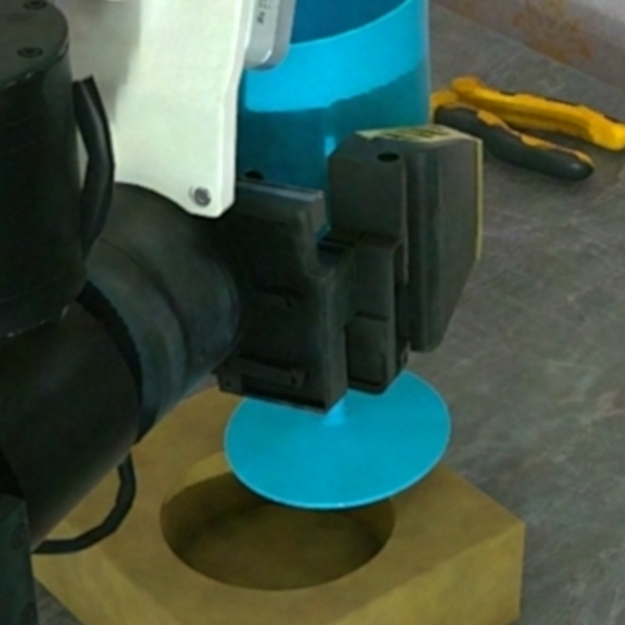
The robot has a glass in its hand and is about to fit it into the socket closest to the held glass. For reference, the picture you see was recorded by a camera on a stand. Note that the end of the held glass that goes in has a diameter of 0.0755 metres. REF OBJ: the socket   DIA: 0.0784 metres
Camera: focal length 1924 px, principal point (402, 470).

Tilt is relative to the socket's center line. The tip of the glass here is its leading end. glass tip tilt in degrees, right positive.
5

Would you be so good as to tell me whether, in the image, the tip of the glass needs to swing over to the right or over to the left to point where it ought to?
It needs to swing 5° over to the left.
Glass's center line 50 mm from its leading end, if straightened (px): (336, 306)
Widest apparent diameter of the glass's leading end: 226 px
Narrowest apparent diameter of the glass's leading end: 143 px

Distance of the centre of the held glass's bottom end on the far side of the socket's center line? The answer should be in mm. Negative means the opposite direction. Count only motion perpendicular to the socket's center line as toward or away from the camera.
+19
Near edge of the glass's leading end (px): (340, 508)
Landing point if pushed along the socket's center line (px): (337, 475)
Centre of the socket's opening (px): (278, 512)
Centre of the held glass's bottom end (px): (337, 433)
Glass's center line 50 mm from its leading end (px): (322, 312)
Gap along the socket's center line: 18 mm

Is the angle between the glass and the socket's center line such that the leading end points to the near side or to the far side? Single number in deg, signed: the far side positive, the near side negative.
+3

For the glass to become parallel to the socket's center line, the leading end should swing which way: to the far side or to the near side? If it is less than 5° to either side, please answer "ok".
ok

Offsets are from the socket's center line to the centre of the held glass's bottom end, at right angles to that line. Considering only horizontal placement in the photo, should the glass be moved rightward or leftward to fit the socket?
It should be moved leftward.
